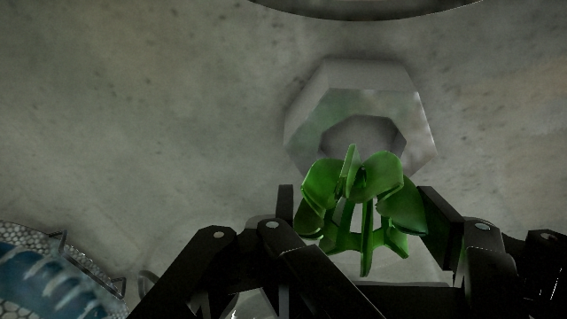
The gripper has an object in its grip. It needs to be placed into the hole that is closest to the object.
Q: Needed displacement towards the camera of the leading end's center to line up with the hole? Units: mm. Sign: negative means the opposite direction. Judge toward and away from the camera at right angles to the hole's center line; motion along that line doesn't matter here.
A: +2.4

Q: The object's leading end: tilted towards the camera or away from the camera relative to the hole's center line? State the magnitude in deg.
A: 10° away

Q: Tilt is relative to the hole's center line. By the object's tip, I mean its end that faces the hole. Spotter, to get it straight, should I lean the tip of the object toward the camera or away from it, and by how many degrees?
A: Toward the camera, 10°

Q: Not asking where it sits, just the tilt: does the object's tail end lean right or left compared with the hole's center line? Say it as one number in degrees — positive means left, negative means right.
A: +11

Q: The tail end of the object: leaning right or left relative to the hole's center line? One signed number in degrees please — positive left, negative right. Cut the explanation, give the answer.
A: +11
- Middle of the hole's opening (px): (360, 151)
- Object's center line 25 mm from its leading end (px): (359, 196)
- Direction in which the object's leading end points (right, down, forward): [0.27, -0.53, 0.80]
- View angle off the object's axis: 34°

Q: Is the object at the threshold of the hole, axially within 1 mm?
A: No
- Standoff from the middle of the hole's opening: 12.9 mm
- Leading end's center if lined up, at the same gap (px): (363, 165)
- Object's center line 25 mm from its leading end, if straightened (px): (370, 201)
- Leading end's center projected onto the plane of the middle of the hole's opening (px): (360, 154)
